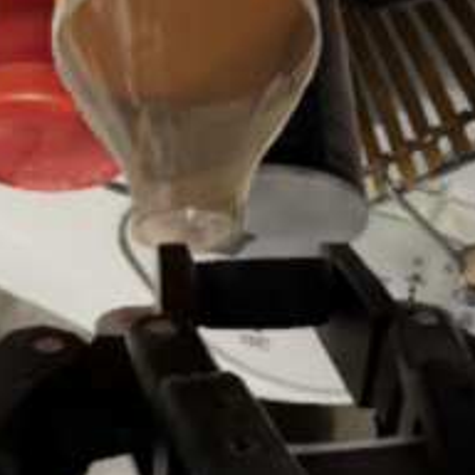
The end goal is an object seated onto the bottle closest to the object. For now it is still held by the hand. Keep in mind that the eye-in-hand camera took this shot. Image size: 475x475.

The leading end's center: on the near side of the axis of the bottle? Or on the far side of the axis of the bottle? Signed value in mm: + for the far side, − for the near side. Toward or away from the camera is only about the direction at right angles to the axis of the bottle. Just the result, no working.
-4.1
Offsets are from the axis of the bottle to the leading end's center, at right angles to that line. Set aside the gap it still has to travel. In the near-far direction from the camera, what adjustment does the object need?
Move it farther from the camera.
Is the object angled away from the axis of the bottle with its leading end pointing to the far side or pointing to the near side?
near side
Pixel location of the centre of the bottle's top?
(188, 232)
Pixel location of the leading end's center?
(260, 260)
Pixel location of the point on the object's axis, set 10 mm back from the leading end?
(261, 307)
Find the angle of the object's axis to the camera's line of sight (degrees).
88.4 degrees
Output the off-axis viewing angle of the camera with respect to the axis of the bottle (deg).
66.2 degrees
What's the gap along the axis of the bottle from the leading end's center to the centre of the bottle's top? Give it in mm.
8.3 mm
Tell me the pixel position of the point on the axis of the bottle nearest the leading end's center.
(188, 267)
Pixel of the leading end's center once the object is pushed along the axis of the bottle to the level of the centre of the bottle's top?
(259, 224)
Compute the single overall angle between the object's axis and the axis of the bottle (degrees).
20.1 degrees
